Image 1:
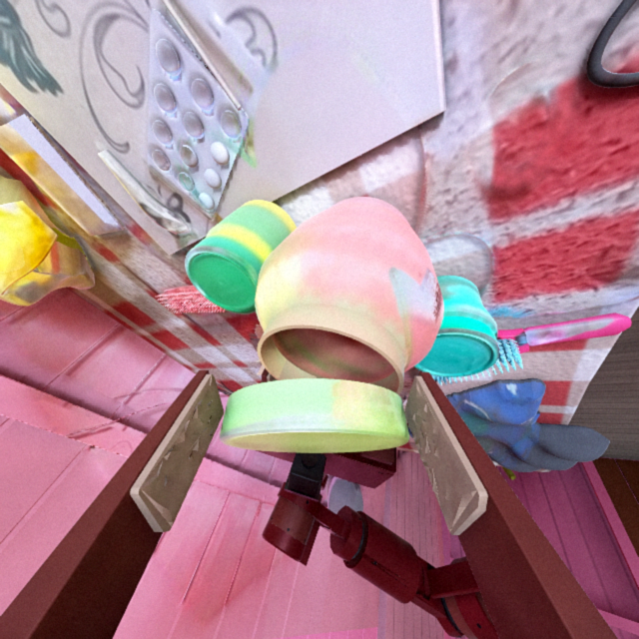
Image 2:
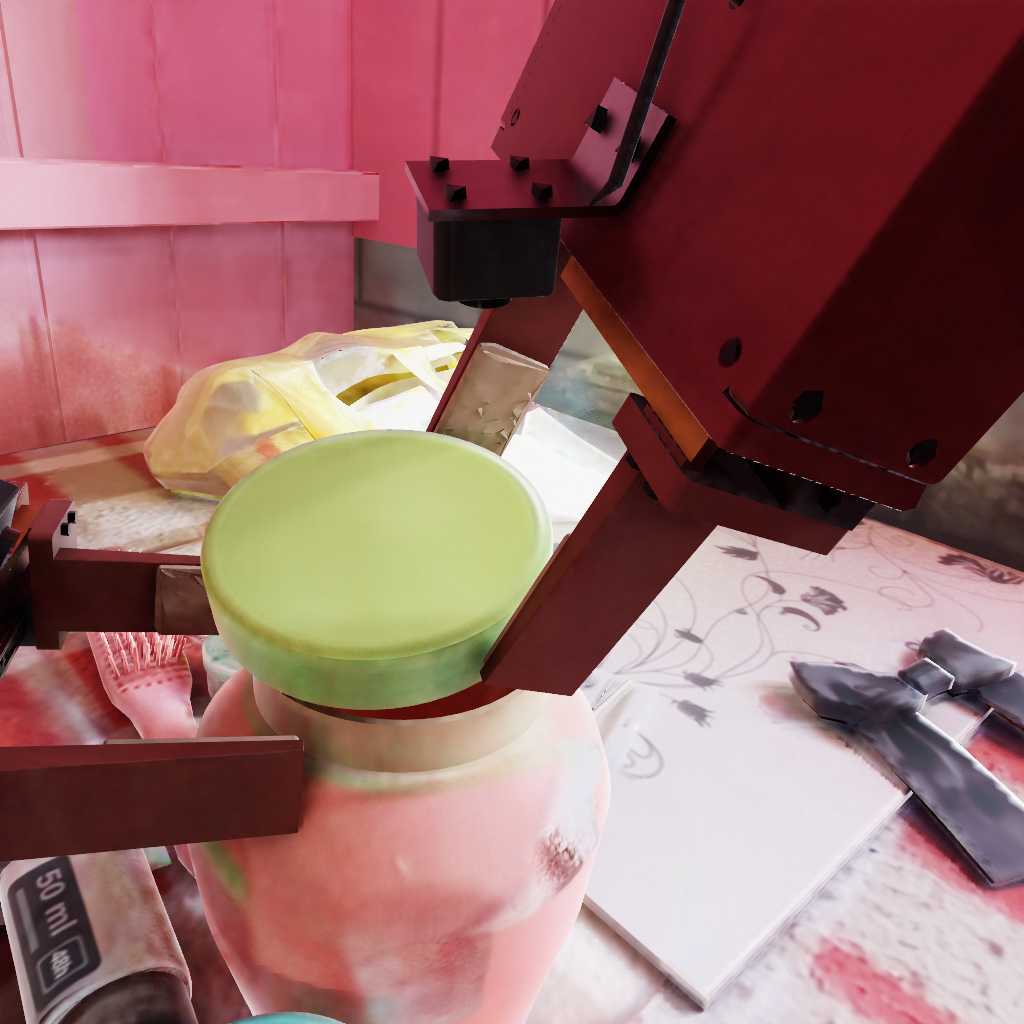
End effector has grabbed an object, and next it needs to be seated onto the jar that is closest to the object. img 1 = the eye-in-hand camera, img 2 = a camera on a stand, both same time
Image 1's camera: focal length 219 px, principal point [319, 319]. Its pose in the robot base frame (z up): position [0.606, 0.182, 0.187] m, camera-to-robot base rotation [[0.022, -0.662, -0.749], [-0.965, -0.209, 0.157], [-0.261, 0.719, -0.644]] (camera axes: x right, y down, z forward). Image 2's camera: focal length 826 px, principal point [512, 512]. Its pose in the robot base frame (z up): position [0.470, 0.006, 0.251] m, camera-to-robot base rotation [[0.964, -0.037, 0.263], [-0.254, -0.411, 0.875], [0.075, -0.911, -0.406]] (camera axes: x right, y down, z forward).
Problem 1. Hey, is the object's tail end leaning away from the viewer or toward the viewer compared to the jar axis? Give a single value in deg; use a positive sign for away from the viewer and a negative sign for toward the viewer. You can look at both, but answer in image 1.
5

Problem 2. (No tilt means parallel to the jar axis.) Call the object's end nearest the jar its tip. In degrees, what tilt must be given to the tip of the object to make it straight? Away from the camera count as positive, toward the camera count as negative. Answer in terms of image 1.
+5°

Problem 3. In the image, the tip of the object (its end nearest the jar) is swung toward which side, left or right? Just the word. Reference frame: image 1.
left

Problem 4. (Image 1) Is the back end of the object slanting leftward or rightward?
It slants rightward.

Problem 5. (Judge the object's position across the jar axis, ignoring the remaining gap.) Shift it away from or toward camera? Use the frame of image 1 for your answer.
Toward

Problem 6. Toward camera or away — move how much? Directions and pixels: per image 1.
5.7 mm toward the camera.
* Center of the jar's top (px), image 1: [325, 374]
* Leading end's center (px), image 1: [315, 408]
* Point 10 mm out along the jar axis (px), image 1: [320, 391]
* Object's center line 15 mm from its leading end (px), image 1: [314, 442]
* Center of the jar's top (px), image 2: [406, 629]
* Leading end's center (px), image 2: [384, 572]
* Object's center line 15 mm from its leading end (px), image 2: [381, 528]
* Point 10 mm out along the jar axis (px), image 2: [406, 596]
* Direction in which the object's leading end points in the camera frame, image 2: [-0.04, 0.76, 0.65]
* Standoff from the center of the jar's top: 0.0169 m
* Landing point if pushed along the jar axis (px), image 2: [384, 629]
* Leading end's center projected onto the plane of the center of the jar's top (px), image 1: [323, 378]
